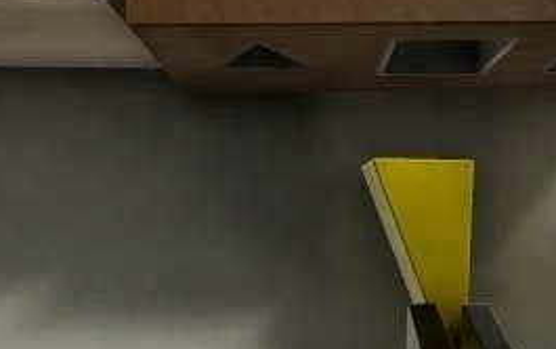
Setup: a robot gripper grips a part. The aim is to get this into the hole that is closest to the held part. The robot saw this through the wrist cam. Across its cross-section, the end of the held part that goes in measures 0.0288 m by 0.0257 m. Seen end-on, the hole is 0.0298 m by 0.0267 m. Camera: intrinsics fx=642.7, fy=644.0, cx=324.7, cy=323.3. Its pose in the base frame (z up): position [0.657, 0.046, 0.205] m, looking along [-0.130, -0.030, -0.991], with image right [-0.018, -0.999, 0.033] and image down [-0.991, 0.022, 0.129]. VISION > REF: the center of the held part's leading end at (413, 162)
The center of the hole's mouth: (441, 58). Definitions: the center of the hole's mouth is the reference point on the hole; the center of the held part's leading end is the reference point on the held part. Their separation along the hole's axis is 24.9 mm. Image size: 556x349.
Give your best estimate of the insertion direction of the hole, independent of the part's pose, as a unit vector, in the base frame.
[1.00, 0.00, 0.00]

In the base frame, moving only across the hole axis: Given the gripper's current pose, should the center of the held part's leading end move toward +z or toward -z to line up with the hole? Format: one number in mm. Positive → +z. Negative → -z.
6.5

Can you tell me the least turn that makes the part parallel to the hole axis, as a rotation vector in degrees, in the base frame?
[0, 3, 2]

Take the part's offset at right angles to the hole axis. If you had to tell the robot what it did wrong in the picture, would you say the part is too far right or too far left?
I'd say it's too far left.

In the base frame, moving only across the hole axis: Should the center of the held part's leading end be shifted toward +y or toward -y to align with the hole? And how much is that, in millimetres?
5.9 mm -y

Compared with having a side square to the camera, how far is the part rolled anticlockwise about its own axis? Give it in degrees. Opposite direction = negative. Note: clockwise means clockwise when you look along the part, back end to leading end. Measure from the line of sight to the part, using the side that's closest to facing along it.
-10.0

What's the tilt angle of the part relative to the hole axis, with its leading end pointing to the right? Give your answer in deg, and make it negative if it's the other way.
2.1

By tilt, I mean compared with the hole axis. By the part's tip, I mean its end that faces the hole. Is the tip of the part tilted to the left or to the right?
The tip is tilted to the right.

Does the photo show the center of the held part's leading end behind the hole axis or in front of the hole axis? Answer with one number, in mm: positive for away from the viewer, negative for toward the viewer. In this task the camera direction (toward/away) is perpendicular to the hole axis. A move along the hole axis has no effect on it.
5.2

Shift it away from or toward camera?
Toward

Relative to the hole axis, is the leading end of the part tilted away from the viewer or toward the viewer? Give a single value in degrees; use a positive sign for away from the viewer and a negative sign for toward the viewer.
-2.5

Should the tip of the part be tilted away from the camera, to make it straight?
Yes

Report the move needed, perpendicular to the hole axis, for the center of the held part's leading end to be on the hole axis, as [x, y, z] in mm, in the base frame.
[0.0, -5.9, 6.5]

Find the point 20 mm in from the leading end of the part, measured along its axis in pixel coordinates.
(410, 238)

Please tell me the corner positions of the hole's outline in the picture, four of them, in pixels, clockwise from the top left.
(397, 41), (512, 40), (477, 73), (381, 74)

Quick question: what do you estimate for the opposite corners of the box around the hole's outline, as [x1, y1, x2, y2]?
[381, 40, 512, 74]

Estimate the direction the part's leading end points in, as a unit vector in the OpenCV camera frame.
[0.01, -0.98, -0.18]

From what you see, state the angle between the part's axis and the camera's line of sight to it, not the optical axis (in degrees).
86.1

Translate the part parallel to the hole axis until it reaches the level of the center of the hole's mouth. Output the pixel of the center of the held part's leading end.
(413, 65)
